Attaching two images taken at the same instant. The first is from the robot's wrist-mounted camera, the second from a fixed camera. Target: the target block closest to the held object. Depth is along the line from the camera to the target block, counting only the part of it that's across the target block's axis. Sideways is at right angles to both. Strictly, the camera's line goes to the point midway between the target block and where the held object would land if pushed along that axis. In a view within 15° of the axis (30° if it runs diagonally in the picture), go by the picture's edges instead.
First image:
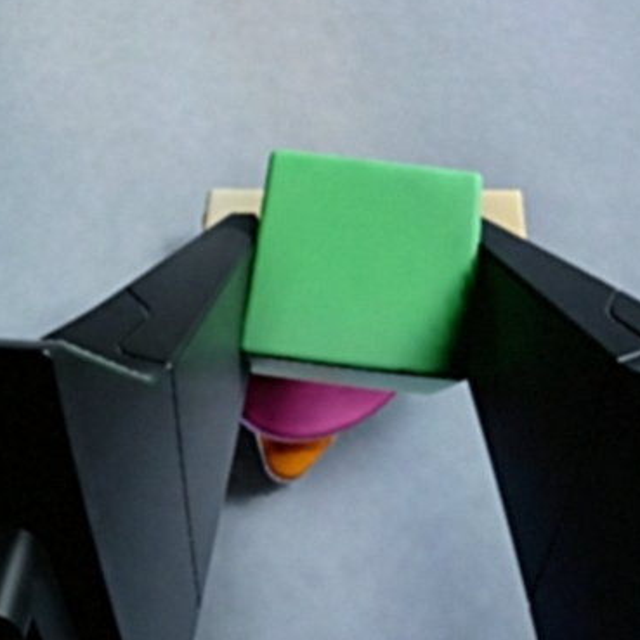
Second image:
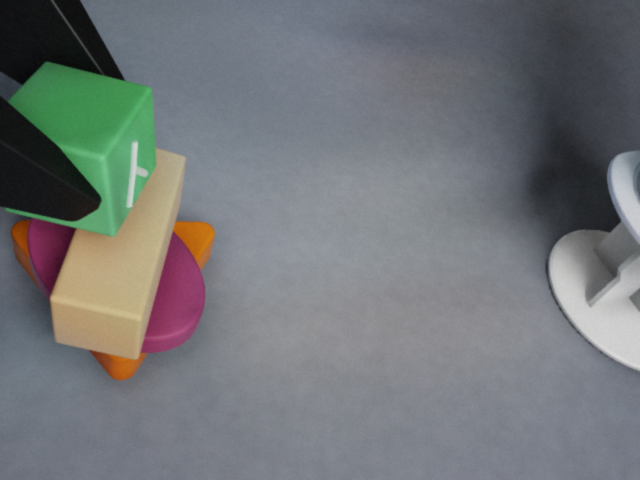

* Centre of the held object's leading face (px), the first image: [352, 300]
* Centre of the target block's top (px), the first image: [368, 245]
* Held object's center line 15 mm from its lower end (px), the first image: [359, 279]
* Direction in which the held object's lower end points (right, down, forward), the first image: [0.04, 0.33, 0.94]
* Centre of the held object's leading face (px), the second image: [86, 187]
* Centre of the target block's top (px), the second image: [125, 216]
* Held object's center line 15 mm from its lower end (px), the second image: [78, 142]
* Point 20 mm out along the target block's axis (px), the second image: [127, 163]
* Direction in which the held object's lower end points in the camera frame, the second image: [-0.15, 0.67, 0.73]
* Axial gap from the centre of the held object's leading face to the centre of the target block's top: 4 mm
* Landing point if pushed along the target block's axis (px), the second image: [86, 196]
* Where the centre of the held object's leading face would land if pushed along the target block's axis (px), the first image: [349, 307]
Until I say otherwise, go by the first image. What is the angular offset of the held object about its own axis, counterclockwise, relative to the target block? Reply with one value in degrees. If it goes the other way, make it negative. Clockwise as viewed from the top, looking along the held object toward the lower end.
-9
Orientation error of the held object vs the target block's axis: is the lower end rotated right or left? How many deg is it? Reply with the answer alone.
0°
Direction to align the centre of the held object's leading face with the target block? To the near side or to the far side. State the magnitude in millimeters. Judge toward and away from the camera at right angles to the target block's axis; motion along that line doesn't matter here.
12 mm to the far side
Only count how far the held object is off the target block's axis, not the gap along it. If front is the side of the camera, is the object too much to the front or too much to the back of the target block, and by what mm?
Too much to the front, 12 mm.
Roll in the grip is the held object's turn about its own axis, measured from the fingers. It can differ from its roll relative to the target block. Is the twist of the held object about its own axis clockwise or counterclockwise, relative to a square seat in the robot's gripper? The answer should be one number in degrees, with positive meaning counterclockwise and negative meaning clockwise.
-7
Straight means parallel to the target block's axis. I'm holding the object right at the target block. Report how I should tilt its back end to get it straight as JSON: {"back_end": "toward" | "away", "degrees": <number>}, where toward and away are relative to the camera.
{"back_end": "away", "degrees": 8}
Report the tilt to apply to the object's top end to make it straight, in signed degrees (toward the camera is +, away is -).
-8°
